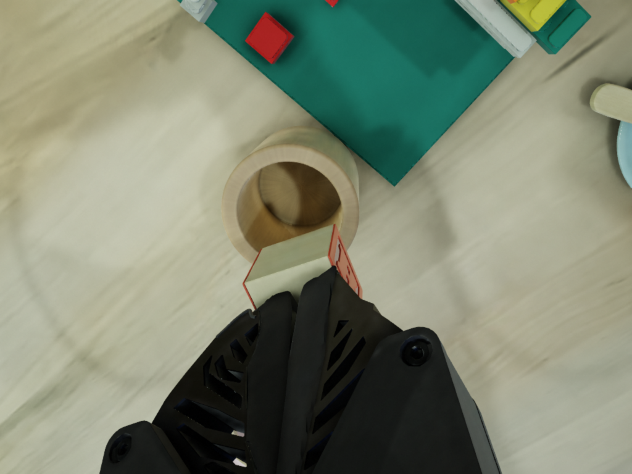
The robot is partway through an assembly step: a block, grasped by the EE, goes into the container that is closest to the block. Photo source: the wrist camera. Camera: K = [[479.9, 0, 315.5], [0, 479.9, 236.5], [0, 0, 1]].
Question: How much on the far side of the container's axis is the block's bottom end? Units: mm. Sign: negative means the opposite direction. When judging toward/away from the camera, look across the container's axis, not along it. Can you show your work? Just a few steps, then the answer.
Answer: Leading end at x=312, y=269, container at x=289, y=214
Gap along the axis ≈ 24.7 mm
Pushed straight in, it lands at x=316, y=245
Its miss has a component of 22.0 px away from the camera
Scale that way ≈ 2.23 px/mm
Offset = 22.0 / 2.23 = 9.9 mm
Answer: 9.9

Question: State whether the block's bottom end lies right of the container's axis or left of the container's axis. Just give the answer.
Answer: Right

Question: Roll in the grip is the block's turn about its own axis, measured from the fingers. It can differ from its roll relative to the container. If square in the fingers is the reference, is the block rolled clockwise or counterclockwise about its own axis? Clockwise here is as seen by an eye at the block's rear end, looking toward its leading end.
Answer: Clockwise
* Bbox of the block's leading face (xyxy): [260, 223, 362, 312]
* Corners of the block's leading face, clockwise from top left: x=260, y=248, x=335, y=223, x=362, y=290, x=290, y=312
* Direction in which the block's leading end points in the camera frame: [0.10, -0.37, 0.92]
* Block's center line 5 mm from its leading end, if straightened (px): x=310, y=275
